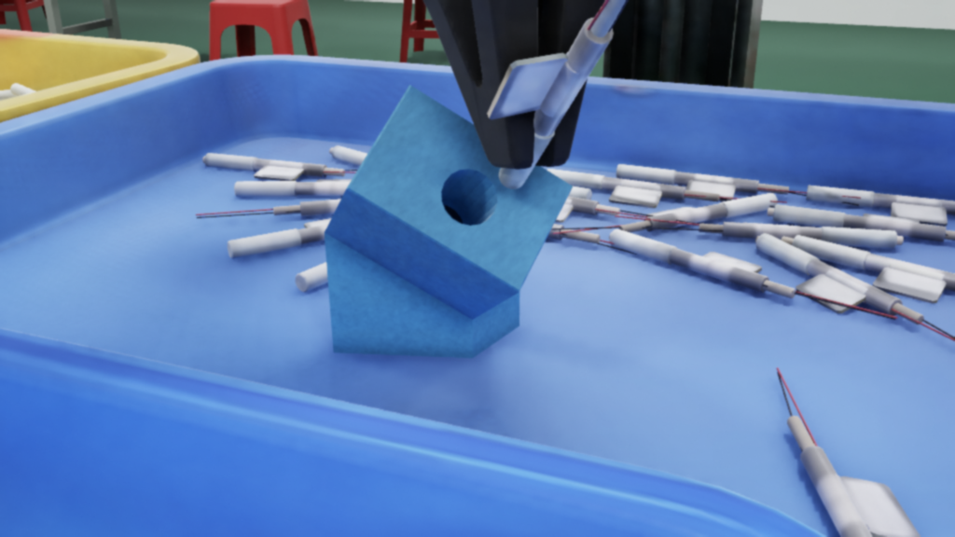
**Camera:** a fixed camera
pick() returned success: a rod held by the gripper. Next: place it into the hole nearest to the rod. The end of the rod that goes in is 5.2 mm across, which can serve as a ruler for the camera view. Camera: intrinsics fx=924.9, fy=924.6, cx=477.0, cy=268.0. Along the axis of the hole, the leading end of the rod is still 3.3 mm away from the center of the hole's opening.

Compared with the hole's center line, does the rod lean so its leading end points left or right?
Right
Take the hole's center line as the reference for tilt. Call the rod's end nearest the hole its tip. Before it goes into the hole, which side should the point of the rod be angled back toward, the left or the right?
It should be angled back toward the left.
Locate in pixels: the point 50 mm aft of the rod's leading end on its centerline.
[603, 22]
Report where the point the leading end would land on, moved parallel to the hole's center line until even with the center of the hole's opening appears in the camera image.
[506, 182]
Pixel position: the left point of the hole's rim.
[440, 194]
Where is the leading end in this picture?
[511, 177]
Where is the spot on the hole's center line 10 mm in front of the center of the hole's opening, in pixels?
[484, 181]
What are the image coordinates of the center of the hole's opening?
[469, 197]
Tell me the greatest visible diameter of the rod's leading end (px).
27 px
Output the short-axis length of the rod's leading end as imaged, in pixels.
24 px
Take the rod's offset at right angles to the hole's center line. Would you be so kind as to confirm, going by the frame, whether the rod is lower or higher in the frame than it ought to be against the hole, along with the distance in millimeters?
Higher, 4 mm
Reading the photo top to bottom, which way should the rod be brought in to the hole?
Toward the bottom
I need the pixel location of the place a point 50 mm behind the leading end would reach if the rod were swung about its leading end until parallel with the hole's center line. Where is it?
[624, 67]
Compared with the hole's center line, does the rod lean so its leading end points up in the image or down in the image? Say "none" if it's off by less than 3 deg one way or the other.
Down
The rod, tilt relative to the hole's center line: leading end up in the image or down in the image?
Down
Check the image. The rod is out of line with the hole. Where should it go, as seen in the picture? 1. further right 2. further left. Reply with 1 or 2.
2
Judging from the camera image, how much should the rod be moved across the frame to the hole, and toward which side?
7 mm toward the left
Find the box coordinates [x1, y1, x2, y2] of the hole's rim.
[441, 169, 497, 225]
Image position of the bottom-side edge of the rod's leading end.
[512, 189]
